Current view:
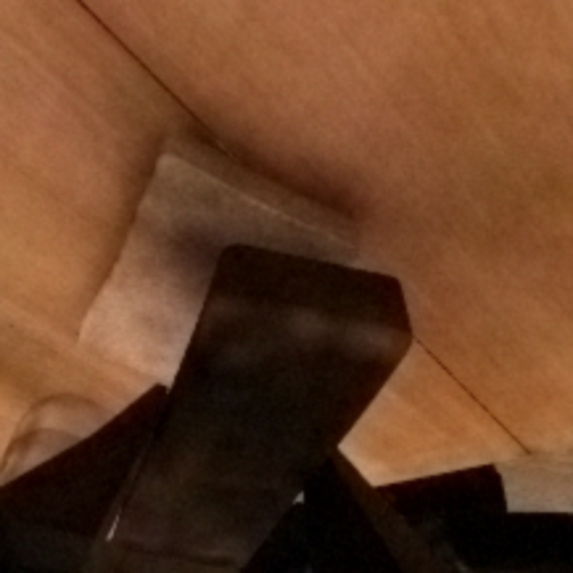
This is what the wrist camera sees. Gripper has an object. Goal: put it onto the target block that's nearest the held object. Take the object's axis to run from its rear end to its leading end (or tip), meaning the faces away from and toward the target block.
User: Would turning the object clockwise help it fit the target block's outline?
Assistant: Yes.
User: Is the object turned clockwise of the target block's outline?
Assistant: No.
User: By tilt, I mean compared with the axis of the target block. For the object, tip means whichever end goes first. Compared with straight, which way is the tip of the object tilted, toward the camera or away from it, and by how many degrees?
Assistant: Away from the camera, 11°
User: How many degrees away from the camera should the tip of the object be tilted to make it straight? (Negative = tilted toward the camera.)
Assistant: -11°
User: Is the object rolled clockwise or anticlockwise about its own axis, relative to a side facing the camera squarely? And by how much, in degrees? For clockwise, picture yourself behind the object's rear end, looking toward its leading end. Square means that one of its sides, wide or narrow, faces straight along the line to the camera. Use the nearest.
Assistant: Clockwise, 14°
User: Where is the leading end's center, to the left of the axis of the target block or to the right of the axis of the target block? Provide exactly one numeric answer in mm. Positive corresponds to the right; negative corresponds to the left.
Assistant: 23.1
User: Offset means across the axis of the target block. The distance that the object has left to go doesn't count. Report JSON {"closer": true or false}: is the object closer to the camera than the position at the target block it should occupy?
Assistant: {"closer": false}
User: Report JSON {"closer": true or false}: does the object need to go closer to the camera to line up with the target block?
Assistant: {"closer": true}
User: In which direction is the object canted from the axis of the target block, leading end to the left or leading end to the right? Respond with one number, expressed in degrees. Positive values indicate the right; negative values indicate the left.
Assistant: -1
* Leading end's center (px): (242, 399)
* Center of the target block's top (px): (195, 308)
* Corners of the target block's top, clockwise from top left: (159, 155), (363, 256), (217, 402), (70, 347)
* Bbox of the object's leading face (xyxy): [135, 241, 385, 503]
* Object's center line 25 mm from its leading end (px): (233, 465)
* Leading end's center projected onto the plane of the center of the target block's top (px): (254, 325)
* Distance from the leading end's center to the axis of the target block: 23.3 mm
